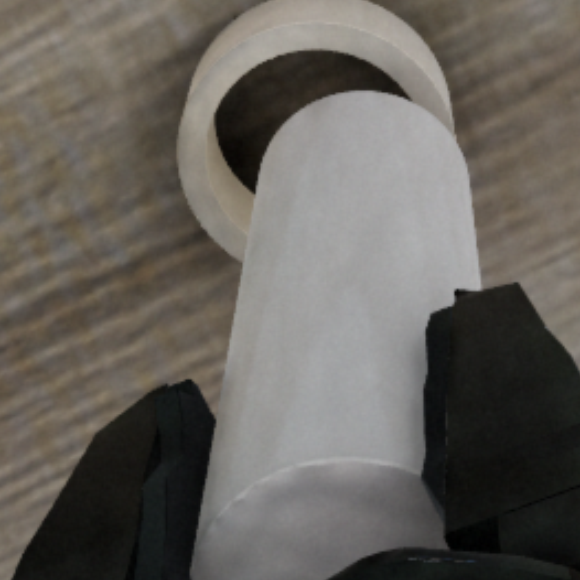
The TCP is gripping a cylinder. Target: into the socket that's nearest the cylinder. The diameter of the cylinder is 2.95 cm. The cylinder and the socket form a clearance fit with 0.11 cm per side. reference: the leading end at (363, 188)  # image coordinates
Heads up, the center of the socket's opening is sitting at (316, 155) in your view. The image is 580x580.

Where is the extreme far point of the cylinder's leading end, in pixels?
(360, 284)

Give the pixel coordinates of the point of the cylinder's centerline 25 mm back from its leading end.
(361, 269)

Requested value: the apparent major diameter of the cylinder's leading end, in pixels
211

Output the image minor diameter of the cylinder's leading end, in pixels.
194

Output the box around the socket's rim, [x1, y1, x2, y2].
[206, 50, 426, 258]

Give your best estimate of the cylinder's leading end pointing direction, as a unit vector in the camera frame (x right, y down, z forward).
[0.04, -0.26, 0.96]

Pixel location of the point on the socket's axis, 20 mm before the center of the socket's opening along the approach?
(313, 210)

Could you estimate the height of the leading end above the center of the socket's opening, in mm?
12.5

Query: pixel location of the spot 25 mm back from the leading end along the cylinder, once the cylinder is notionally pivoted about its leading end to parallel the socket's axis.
(364, 265)

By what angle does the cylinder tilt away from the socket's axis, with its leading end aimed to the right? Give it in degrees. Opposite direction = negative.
1

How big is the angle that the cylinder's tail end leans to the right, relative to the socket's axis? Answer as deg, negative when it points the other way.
-1

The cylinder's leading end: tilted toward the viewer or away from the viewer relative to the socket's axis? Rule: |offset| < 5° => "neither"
neither

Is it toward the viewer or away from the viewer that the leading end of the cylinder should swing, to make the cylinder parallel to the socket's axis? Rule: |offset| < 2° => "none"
none
